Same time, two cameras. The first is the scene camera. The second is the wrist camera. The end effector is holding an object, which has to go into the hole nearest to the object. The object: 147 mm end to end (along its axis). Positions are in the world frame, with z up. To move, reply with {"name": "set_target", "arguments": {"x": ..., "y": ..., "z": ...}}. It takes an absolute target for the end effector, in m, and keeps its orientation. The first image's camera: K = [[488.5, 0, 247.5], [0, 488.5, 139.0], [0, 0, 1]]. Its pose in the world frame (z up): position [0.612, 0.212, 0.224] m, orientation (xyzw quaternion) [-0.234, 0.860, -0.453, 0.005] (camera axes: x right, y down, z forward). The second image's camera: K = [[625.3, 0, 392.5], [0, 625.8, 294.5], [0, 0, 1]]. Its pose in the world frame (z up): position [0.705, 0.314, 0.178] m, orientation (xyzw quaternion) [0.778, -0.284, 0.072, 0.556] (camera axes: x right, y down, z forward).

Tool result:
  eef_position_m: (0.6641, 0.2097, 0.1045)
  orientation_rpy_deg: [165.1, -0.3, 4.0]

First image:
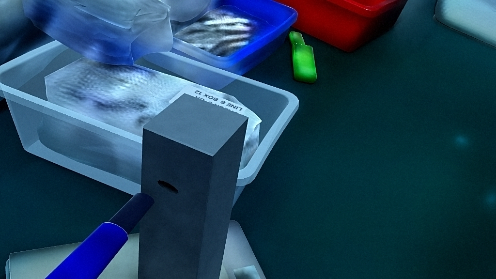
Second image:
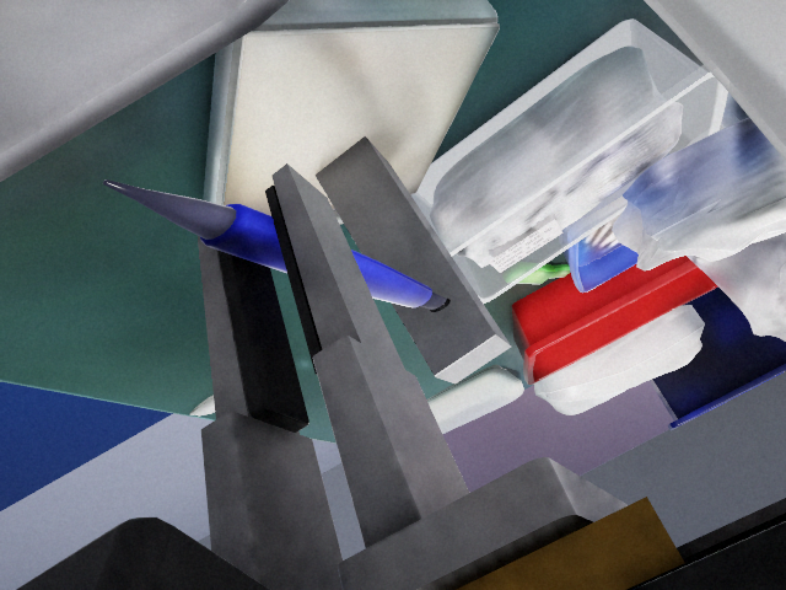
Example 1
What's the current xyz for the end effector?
(0.6641, 0.2097, 0.1045)
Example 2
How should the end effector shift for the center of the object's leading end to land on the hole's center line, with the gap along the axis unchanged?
{"name": "set_target", "arguments": {"x": 0.6623, "y": 0.2097, "z": 0.1013}}
